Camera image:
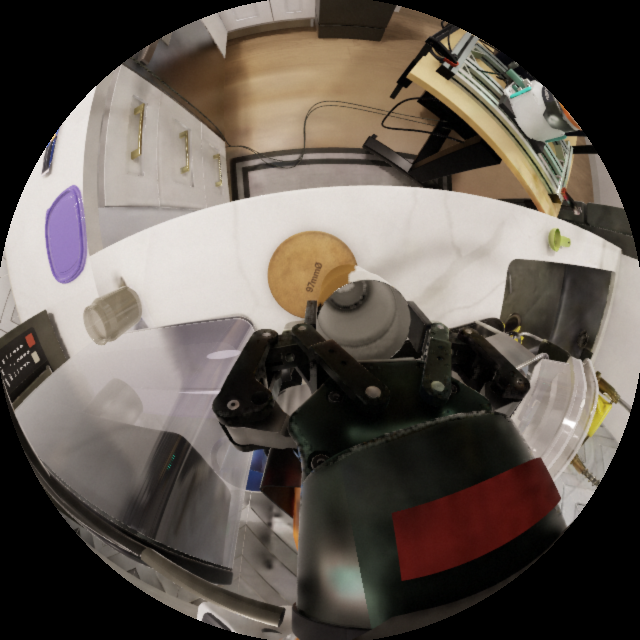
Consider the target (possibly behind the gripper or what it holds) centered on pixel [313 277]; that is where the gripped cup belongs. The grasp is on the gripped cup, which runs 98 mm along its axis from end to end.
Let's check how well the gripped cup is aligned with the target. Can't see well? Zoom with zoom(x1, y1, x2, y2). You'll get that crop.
zoom(250, 130, 540, 420)
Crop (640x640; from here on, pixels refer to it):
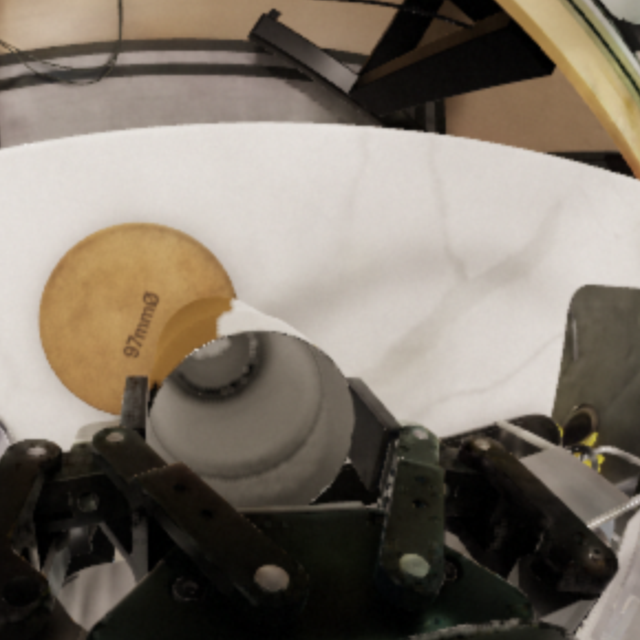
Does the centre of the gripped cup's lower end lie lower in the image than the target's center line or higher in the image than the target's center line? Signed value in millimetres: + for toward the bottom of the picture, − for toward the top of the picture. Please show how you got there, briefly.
Leading end at (213, 349), target at (139, 324)
Gap along the axis ≈ 3.4 mm
Pushed straight on, it lands at (212, 347)
Its miss has a component of 23.3 px toward the bottom of the picture
Scale that way ≈ 1.97 px/mm
Offset = 23.3 / 1.97 = 11.8 mm
So: 11.8
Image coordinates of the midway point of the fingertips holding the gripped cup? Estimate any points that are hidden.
(241, 397)
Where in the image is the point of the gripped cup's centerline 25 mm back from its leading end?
(220, 365)
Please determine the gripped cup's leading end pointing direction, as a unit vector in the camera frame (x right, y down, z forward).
[-0.02, -0.40, 0.91]
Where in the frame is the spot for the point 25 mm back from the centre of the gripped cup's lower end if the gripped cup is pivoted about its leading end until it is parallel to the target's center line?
(221, 364)
